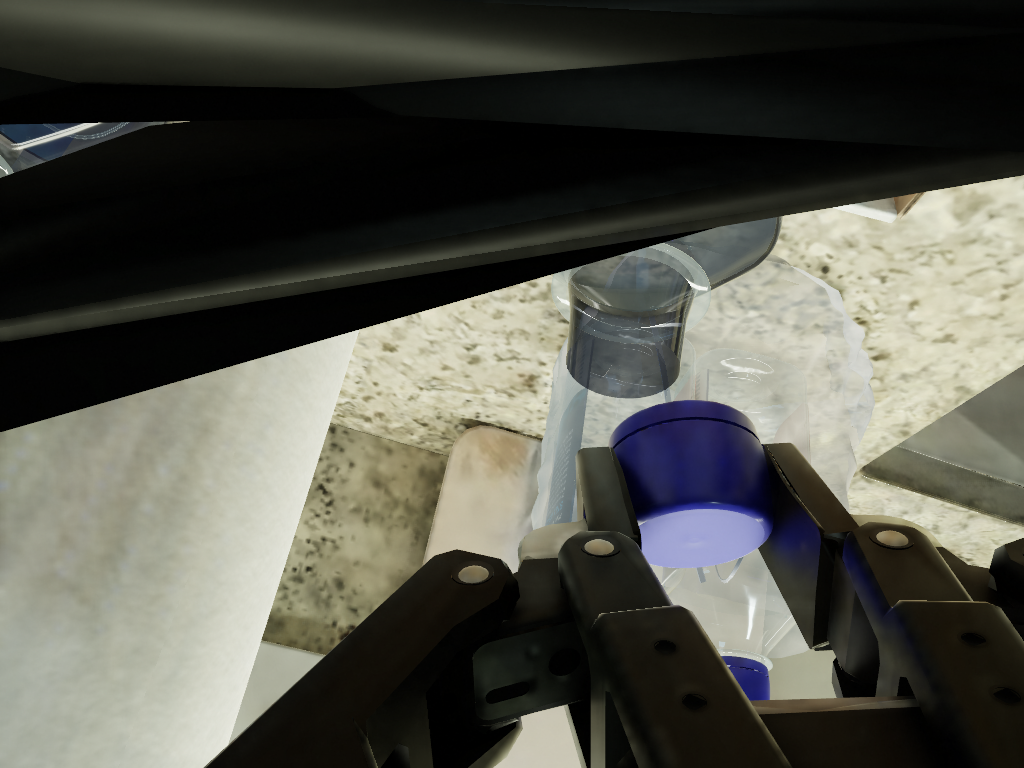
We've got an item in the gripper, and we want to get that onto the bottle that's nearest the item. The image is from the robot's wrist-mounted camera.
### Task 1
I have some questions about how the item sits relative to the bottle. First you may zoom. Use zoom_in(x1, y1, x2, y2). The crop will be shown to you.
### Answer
zoom_in(500, 230, 910, 640)
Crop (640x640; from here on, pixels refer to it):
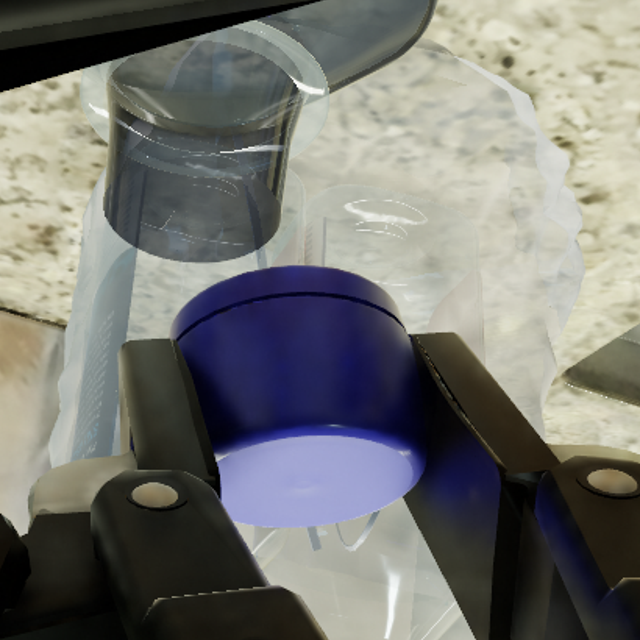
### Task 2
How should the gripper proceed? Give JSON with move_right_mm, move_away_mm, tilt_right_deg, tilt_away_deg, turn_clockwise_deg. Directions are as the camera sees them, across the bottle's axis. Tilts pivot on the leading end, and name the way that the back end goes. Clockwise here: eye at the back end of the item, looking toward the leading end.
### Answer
{"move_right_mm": -12.5, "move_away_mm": -9.4, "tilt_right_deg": -9, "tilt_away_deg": 2, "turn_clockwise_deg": 0}
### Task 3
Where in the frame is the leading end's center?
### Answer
(282, 326)
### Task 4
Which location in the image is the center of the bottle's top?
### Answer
(191, 214)
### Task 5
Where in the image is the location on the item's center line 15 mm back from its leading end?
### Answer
(296, 432)
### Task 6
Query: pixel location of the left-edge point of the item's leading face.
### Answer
(166, 332)
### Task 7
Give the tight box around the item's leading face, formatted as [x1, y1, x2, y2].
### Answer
[167, 261, 399, 383]
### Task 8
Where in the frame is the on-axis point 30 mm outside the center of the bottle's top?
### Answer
(169, 427)
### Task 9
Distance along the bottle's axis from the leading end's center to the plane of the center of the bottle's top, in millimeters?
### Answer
9.8 mm
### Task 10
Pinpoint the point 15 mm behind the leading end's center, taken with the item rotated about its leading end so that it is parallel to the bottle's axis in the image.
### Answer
(276, 433)
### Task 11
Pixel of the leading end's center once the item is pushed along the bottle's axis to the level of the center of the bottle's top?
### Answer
(285, 262)
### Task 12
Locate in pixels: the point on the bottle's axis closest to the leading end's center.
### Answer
(184, 279)
